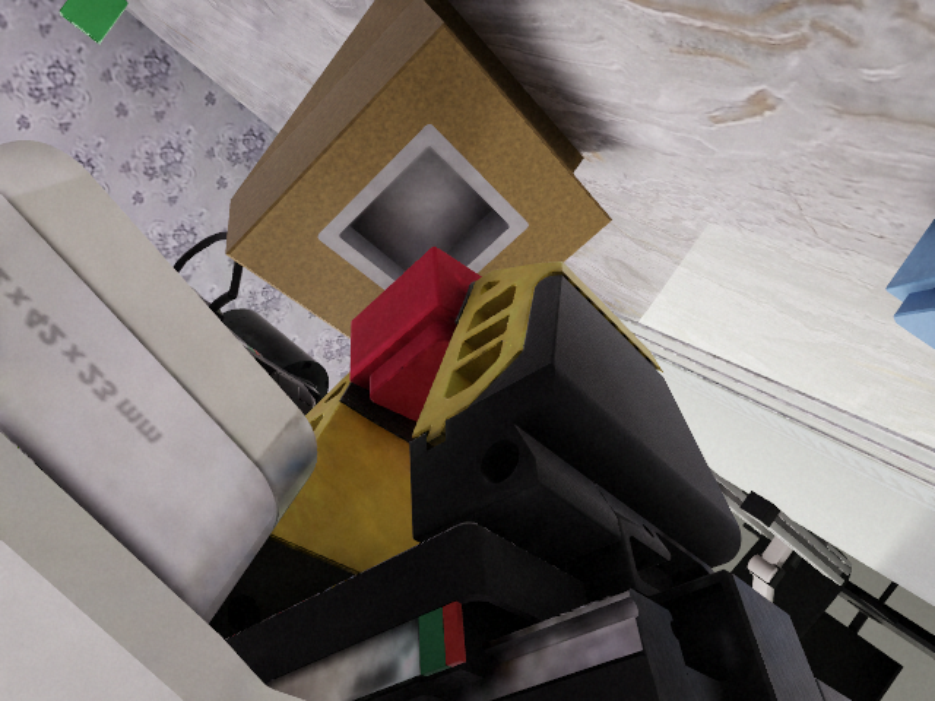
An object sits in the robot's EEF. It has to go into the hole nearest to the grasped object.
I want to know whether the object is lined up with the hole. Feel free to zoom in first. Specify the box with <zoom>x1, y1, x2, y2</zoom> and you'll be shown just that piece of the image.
<zoom>210, 0, 650, 440</zoom>
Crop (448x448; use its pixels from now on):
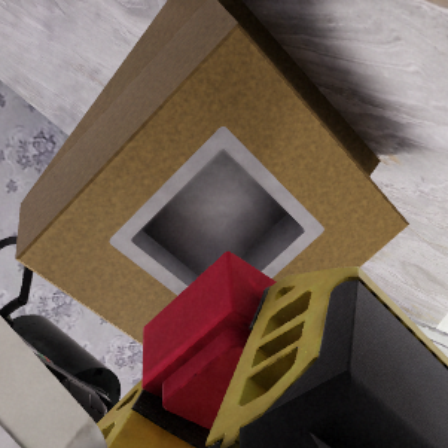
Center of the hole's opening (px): (220, 235)
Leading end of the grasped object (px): (233, 320)
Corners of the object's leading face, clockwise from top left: (141, 328), (227, 249), (323, 312), (237, 378)
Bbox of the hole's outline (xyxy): [129, 147, 306, 310]
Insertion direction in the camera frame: [-0.23, -0.59, 0.77]
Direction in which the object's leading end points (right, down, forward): [-0.10, -0.75, 0.66]
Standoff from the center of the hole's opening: 35 mm
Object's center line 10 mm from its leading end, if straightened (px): (241, 343)

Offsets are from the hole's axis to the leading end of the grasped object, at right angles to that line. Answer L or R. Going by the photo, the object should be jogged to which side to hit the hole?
R

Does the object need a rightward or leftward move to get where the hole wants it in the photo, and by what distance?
Rightward, 5 mm

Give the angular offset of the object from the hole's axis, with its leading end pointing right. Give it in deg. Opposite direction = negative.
10.3

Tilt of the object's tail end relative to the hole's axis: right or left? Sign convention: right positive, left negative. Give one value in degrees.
-10.3

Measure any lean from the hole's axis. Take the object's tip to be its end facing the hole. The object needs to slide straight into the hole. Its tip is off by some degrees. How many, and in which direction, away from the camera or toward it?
8.5 degrees, toward the camera.

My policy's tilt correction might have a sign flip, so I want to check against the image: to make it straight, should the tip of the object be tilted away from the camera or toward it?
The tip should be tilted away from the camera.

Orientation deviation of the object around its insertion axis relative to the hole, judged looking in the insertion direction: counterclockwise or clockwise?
counterclockwise

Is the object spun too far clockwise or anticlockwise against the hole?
anticlockwise

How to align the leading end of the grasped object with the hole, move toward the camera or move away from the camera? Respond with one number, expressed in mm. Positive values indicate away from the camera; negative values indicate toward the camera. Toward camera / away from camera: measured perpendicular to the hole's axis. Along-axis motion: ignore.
-4

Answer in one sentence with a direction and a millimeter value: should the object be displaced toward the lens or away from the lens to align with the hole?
It should be displaced 4 mm toward the lens.

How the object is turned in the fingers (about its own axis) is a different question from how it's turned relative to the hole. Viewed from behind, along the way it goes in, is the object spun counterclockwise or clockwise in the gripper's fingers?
counterclockwise

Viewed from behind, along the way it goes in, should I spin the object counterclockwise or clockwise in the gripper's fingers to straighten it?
clockwise
